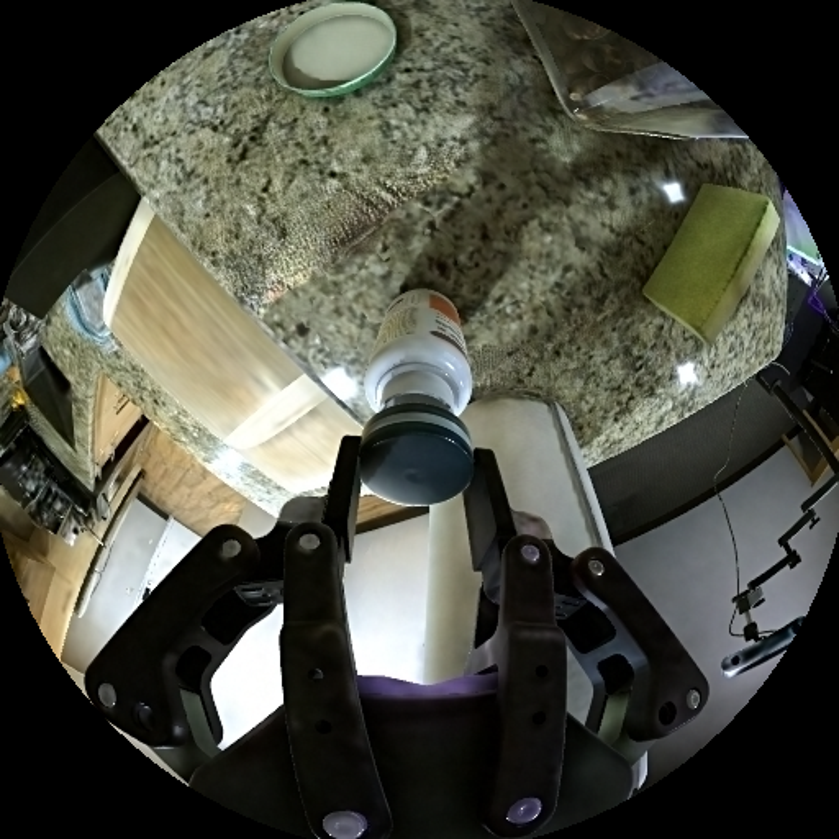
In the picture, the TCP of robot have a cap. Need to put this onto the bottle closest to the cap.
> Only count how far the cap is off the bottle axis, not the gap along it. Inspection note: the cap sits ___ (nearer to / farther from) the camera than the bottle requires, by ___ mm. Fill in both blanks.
Nearer to, 1.6 mm

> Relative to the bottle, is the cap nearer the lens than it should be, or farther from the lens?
Nearer
